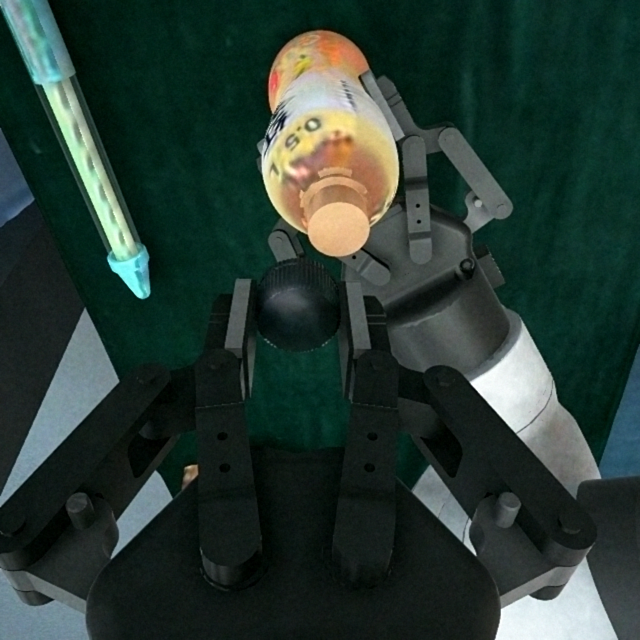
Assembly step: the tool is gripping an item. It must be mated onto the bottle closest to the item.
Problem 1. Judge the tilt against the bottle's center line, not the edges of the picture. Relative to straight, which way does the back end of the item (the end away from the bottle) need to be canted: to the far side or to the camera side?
Far side
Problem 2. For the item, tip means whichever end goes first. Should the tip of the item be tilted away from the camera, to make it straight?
No
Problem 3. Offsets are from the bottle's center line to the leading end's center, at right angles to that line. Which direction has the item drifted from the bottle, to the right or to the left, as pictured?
It has drifted to the left.
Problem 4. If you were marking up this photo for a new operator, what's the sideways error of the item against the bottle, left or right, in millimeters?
Left, 17.1 mm
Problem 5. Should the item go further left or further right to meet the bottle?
right
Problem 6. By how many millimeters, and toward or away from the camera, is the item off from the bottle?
5.3 mm away from the camera.
